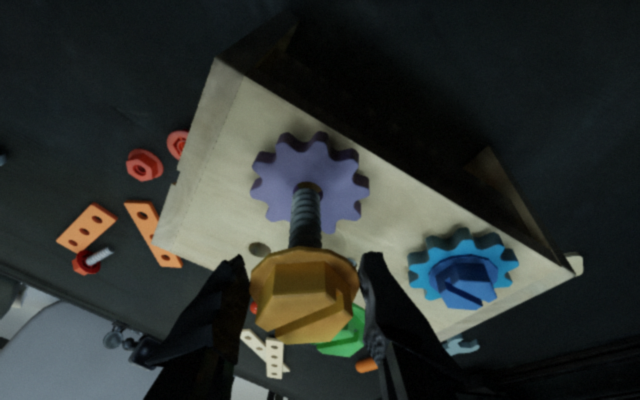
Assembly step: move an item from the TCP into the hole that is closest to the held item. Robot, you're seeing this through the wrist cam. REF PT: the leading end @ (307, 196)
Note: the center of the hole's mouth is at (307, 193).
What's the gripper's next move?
Tilt the item's back end 7° to the left and 4° away from the viewer, pivoting on its leading end. Move the item 1.6 mm away from the viewer. Then slide it straight in.
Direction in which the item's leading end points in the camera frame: [-0.03, -0.60, 0.80]
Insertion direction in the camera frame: [0.11, -0.63, 0.77]
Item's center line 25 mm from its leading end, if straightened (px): (297, 238)
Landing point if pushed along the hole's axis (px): (308, 191)
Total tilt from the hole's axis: 8°
